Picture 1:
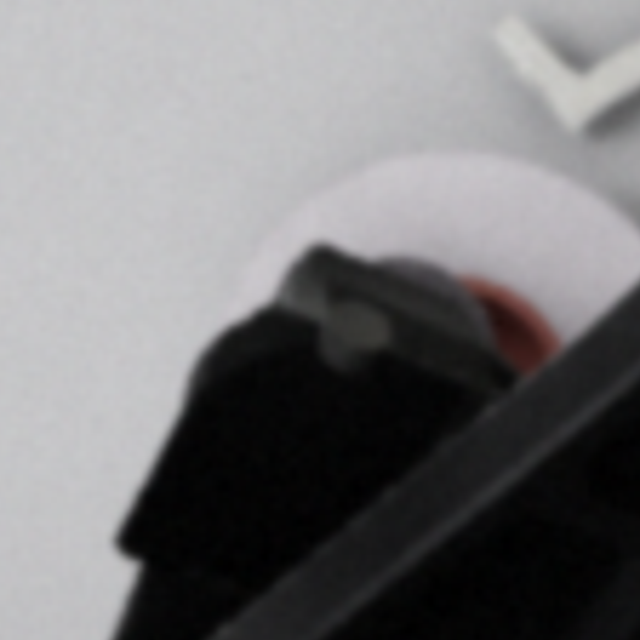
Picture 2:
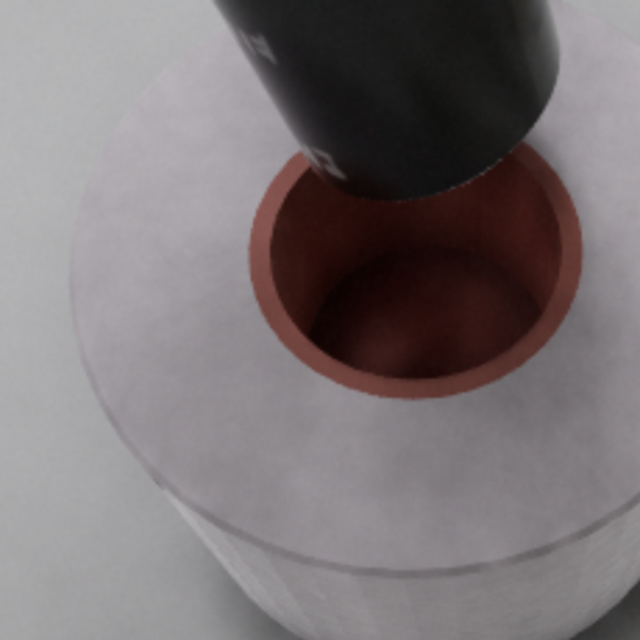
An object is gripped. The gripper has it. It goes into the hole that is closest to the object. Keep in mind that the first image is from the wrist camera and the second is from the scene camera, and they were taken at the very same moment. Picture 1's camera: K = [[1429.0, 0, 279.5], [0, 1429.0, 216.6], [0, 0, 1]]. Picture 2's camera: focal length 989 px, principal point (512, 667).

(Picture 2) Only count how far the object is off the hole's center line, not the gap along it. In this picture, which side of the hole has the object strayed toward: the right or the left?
It has strayed toward the right.
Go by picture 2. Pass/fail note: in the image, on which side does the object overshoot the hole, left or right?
Right
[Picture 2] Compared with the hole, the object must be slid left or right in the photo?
Left
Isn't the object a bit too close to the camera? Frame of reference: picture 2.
No
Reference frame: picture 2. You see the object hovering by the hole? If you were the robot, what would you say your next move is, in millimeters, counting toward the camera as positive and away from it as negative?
+9 mm
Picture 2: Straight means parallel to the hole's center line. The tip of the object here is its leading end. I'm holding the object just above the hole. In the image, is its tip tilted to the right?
Yes
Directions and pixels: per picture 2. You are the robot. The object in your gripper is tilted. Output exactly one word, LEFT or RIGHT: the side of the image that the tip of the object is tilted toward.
RIGHT
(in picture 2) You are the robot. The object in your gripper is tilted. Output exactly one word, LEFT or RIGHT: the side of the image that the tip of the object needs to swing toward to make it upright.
LEFT
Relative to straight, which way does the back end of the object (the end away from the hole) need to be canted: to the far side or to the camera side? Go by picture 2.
Camera side
